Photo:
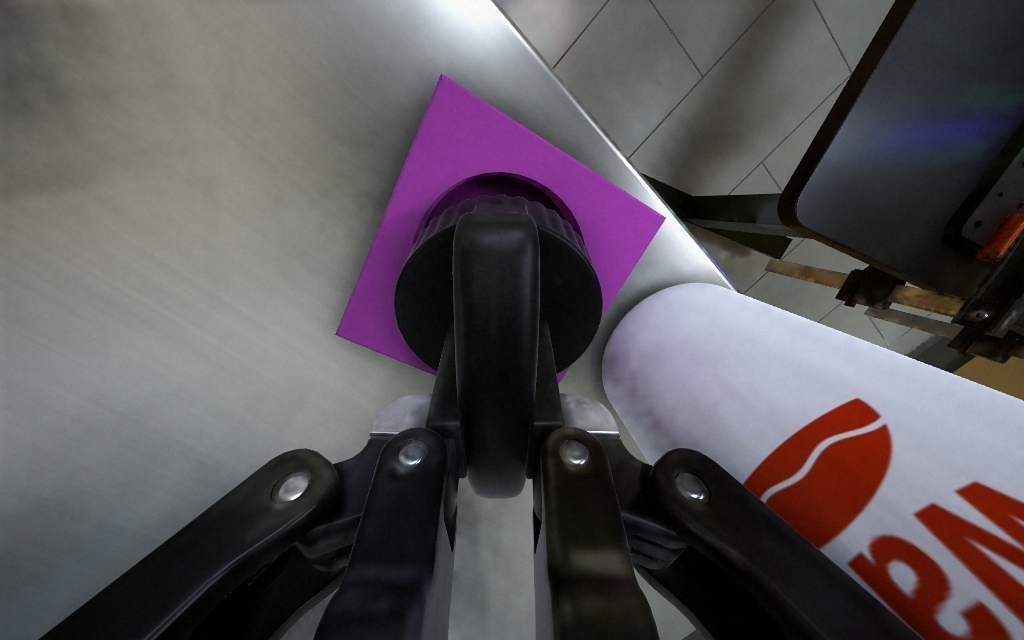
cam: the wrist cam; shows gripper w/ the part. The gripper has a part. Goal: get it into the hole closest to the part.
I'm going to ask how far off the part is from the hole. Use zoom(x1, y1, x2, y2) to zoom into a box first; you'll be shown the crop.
zoom(290, 0, 750, 460)
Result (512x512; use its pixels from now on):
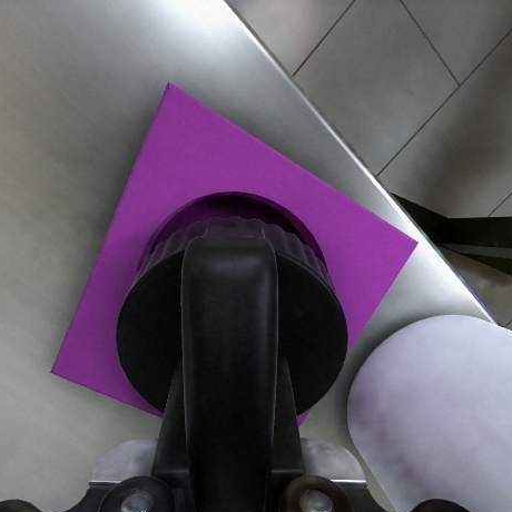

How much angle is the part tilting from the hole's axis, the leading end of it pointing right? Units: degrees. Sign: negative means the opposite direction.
4

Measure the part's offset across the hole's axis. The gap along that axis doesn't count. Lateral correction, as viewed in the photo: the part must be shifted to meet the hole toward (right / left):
Right

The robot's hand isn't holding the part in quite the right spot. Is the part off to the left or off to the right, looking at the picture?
It's off to the left.

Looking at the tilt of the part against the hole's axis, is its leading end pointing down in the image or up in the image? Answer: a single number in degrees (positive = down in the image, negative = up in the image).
-16

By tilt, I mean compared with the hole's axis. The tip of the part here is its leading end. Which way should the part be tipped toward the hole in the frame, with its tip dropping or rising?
dropping

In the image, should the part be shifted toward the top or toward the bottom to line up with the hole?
Toward the top

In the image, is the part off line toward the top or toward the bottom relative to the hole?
Toward the bottom
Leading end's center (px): (234, 319)
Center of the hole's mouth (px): (234, 297)
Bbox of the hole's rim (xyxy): [134, 192, 329, 384]
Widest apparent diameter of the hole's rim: 195 px
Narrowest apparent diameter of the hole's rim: 192 px
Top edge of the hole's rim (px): (233, 191)
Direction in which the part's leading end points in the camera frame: [-0.01, -0.60, 0.80]

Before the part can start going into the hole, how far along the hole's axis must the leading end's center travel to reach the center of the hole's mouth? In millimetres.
Can't tell exactly when looking along the axis: about 7 to 21 mm. A side view would settle it.
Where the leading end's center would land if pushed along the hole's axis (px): (232, 312)
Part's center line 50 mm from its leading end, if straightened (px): (248, 377)
